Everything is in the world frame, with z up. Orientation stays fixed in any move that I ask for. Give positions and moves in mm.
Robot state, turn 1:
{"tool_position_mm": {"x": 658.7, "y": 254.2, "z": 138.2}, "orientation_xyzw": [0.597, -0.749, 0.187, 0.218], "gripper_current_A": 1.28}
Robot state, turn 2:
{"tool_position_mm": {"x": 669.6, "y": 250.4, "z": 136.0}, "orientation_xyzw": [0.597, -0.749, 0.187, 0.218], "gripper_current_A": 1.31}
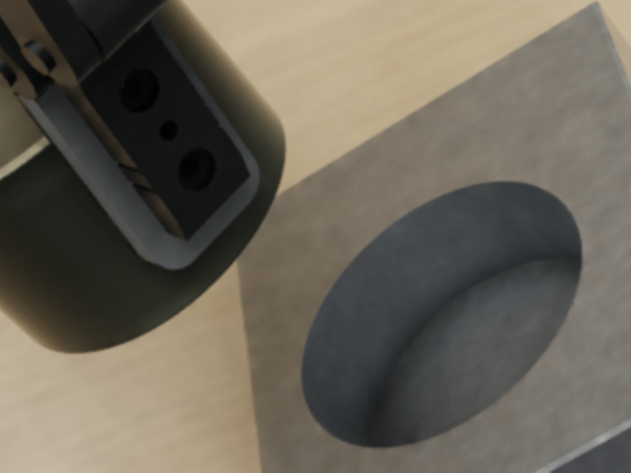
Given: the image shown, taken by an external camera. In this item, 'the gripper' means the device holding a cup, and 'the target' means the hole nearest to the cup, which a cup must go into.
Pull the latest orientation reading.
[0.597, -0.749, 0.187, 0.218]
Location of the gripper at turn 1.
{"x": 658.7, "y": 254.2, "z": 138.2}
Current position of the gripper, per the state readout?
{"x": 669.6, "y": 250.4, "z": 136.0}
